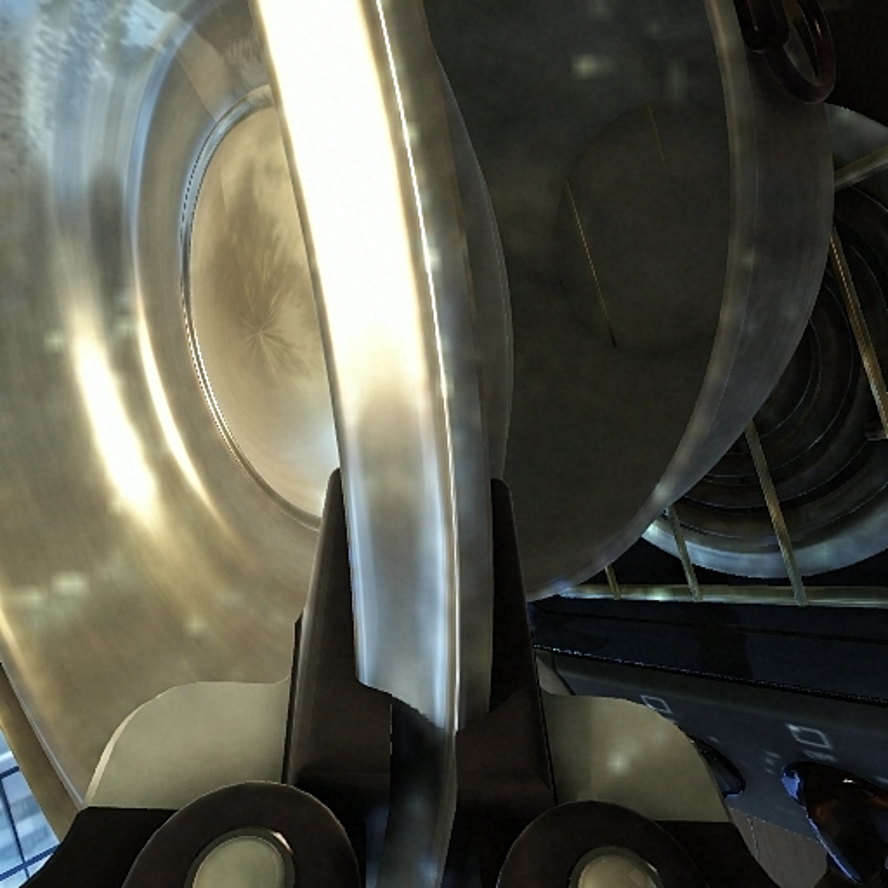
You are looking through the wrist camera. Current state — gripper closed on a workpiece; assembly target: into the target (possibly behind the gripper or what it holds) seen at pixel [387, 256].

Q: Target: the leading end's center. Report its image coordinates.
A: (296, 327)
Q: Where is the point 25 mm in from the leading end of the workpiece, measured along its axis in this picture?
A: (207, 339)
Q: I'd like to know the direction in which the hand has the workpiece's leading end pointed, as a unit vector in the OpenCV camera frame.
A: [0.67, -0.24, 0.70]
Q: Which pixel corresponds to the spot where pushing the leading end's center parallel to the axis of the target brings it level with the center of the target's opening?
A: (376, 317)
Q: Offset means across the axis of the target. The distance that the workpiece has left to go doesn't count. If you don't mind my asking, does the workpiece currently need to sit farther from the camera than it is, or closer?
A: closer
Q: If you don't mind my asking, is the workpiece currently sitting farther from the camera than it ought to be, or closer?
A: farther
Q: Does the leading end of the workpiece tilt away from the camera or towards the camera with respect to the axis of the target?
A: Away
